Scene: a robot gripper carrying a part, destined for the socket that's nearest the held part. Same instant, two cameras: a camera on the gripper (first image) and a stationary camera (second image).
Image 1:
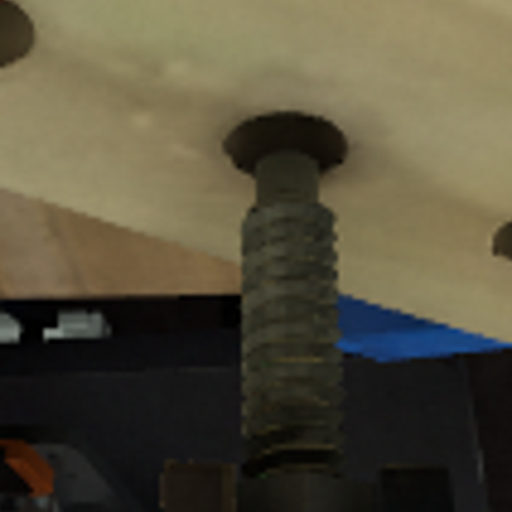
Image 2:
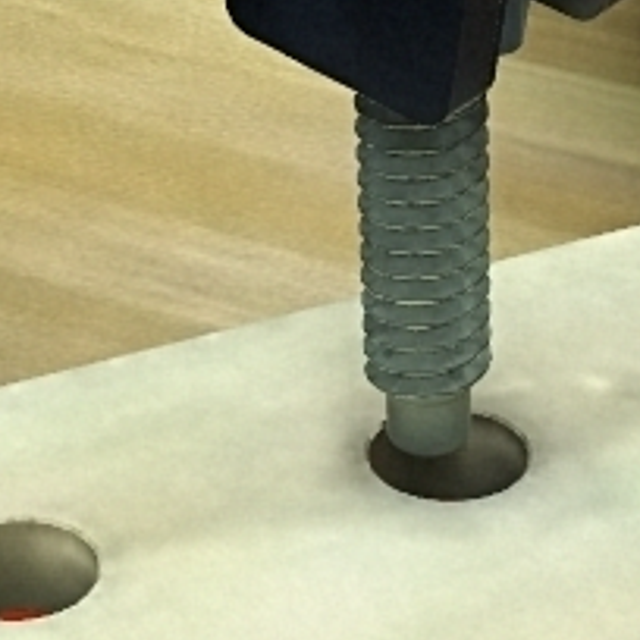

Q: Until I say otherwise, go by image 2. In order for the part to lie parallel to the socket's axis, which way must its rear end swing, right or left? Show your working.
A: Leading end at (429, 435)
20 mm back along its center line: (424, 242)
If it were straight, that would be at (433, 241)
The difference has a component of 9.0 px left
At about 11.92 px/mm, that's 9.0 / 11.92 = 0.8 mm
Its rear end leans asin(0.8 / 20) = 2° that way, so its leading end points right
Answer: Right

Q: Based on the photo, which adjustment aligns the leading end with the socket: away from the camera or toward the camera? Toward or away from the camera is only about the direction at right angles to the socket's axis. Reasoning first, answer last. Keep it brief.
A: Image 2: leading end at (429, 435), socket at (447, 452)
Image 1: leading end at (286, 165), socket at (286, 148)
Let g be the gap along the axis, d the offset away from image 2's camera, and s the offset to the right in image 2
s ≈ -1.7 mm
In image 2 it looks 1.4 mm out along the axis: 0.82 g + 0.58 d = 1.4
In image 1 it looks 0.0 mm across the axis (right is positive): -0.87 d - 0.5 s = 0.0
Solving: g = 1.0 mm, d = 1.0 mm
Answer: Toward
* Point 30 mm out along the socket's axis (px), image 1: (286, 382)
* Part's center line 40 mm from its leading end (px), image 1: (295, 490)
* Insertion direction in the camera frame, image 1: [0.01, -0.77, 0.63]
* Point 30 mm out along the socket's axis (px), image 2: (455, 156)
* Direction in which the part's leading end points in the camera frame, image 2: [0.10, 0.84, 0.54]
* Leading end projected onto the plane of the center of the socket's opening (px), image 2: (429, 445)
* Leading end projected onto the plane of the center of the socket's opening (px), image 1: (286, 157)

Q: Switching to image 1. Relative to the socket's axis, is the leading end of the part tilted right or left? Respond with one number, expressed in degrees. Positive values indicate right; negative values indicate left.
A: -1
